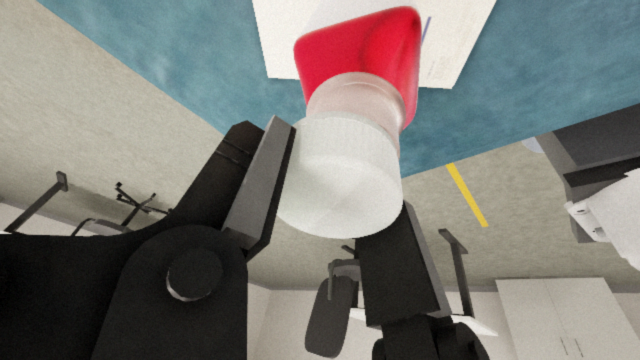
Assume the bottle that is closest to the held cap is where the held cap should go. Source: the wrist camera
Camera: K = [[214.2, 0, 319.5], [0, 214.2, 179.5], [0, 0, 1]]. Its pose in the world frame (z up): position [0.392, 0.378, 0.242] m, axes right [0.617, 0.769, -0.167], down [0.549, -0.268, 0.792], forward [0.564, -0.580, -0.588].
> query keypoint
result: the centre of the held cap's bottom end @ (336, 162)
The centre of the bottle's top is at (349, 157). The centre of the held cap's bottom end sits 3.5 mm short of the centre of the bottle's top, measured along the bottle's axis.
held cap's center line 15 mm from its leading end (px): (332, 197)
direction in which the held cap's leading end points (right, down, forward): [0.13, -0.75, 0.64]
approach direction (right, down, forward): [0.17, -0.79, 0.59]
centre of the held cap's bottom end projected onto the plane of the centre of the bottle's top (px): (337, 155)
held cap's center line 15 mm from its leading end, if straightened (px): (330, 198)
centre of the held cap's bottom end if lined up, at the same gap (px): (348, 164)
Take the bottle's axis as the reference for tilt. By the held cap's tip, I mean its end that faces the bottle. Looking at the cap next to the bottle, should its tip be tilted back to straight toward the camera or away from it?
Its tip should be tilted back toward the camera.
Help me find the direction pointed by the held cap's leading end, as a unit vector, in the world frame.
[0.03, -0.07, -1.00]
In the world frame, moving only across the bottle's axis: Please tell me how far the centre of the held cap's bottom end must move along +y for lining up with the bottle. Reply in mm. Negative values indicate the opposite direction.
3.4
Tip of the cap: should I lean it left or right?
Right.
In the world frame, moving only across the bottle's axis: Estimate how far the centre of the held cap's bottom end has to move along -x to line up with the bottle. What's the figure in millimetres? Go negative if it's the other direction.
-2.9
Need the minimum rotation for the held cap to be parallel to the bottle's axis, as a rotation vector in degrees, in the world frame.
[4, 2, 0]
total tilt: 5°
